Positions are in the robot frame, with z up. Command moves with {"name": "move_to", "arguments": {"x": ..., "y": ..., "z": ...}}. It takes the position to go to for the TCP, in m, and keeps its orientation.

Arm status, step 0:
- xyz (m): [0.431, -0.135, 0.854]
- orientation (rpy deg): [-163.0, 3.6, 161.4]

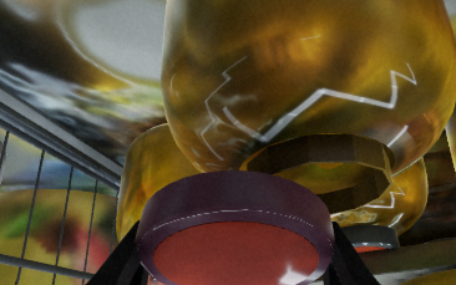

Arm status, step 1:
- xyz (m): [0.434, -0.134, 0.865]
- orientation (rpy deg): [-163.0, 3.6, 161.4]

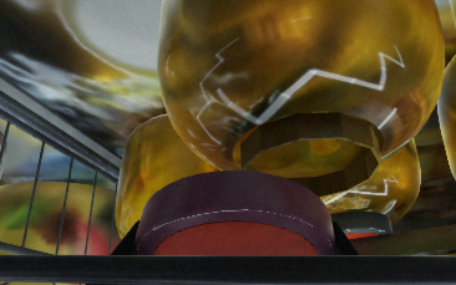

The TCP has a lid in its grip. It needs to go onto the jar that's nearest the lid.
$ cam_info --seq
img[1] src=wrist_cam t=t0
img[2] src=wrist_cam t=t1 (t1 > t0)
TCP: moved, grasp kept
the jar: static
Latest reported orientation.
[-163.0, 3.6, 161.4]
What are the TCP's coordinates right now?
[0.434, -0.134, 0.865]
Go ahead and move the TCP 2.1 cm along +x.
{"name": "move_to", "arguments": {"x": 0.455, "y": -0.134, "z": 0.865}}
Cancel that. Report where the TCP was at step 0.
[0.431, -0.135, 0.854]
